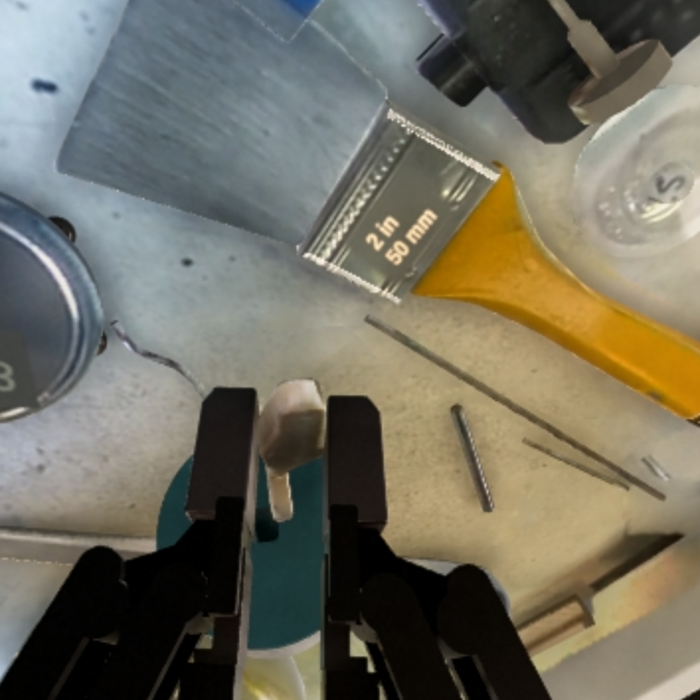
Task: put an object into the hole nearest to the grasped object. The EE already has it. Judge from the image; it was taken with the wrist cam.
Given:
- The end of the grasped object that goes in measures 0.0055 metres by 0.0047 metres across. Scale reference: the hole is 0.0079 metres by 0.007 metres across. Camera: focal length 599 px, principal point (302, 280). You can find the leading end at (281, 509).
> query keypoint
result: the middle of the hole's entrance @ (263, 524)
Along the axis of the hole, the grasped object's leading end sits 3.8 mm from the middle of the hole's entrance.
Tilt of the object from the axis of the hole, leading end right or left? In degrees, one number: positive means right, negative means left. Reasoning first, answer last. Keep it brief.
Leading end at (281, 509)
50 mm back along its center line: (273, 437)
If it were straight, that would be at (272, 433)
The difference has a component of 0.5 px right
At about 5.97 px/mm, that's 0.5 / 5.97 = 0.1 mm
Its rear end leans asin(0.1 / 50) = 0° that way
Final answer: 0

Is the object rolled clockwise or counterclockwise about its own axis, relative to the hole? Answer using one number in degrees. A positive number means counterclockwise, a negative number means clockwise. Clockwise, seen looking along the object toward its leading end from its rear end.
6

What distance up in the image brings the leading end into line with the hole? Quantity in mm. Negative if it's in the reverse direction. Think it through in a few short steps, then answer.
Leading end at (281, 509), hole at (263, 524)
Gap along the axis ≈ 3.8 mm
Pushed straight in, it lands at (282, 513)
Its miss has a component of 11.1 px up in the image
Scale that way ≈ 4.36 px/mm
Offset = 11.1 / 4.36 = 2.5 mm
Final answer: -2.5

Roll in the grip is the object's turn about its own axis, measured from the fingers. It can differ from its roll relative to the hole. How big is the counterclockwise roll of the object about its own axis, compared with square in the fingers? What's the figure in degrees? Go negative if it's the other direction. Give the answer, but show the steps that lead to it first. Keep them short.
Across its leading end, its midline runs from (272, 511) to (291, 507)
Square in the fingers, that would run from (272, 509) to (291, 509)
So it's rolled about 15° counterclockwise
Final answer: 15

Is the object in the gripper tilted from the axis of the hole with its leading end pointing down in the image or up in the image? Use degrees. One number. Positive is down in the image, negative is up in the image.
-1

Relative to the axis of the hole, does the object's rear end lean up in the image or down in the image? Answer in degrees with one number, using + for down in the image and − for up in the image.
1
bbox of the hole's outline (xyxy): [247, 505, 279, 543]
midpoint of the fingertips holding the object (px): (293, 394)
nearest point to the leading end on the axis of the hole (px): (262, 520)
